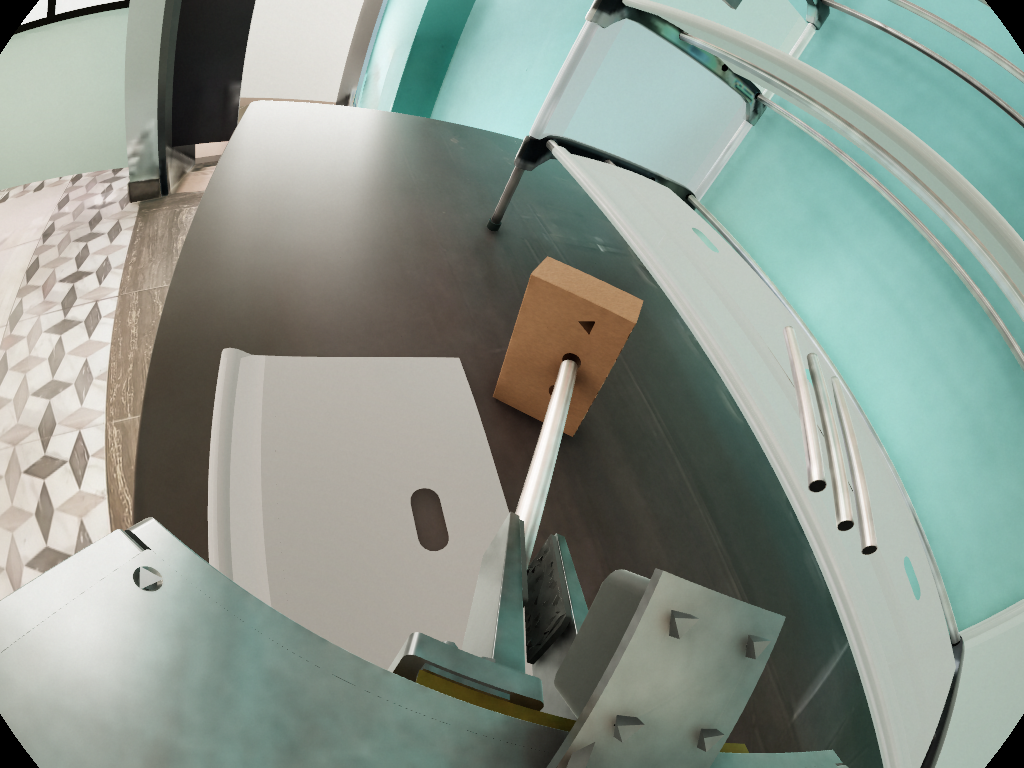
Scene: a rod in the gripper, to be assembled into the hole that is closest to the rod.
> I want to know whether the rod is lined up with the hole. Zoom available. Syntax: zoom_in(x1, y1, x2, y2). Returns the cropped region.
zoom_in(520, 330, 620, 430)
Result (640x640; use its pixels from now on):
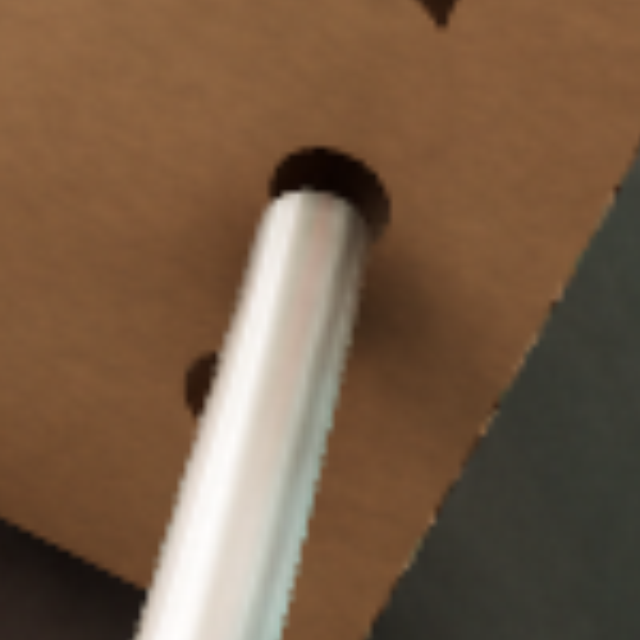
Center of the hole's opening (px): (329, 201)
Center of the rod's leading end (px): (314, 238)
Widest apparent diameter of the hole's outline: 127 px
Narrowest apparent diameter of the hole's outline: 99 px
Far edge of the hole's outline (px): (306, 244)
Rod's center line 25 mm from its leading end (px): (276, 383)
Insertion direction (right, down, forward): [0.40, -0.59, 0.70]
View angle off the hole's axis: 38 degrees
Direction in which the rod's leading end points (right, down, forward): [0.25, -0.57, 0.78]
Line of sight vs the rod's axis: 34 degrees
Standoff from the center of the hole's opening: 1 mm
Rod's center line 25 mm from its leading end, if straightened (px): (235, 388)
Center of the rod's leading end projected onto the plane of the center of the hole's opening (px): (318, 230)
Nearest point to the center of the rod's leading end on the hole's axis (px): (325, 208)

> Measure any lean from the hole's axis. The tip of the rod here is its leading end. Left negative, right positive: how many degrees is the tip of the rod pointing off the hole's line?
-7°

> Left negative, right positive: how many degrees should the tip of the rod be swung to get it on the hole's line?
7°

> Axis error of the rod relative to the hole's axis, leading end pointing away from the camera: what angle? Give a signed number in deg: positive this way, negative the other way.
6

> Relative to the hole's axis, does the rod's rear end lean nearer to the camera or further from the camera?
Nearer

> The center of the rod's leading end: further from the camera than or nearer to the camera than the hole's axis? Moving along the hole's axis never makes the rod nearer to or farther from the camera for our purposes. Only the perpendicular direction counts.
Further
